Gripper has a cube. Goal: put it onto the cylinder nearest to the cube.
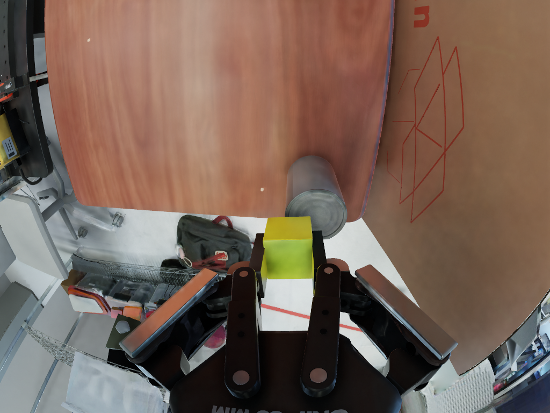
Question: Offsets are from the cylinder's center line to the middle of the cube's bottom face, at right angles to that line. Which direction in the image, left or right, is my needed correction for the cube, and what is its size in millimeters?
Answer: Right, 18.5 mm

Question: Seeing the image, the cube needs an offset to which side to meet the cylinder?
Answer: The right

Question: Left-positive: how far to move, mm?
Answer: -18.5 mm

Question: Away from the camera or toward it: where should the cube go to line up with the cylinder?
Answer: Toward it

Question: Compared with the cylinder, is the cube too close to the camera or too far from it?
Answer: Too far

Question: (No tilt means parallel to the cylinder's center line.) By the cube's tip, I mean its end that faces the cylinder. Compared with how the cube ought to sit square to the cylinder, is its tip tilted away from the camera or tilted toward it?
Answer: Away from the camera

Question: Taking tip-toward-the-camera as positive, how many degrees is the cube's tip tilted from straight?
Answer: -7 degrees

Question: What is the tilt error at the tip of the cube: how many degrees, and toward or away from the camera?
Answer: 7° away from the camera
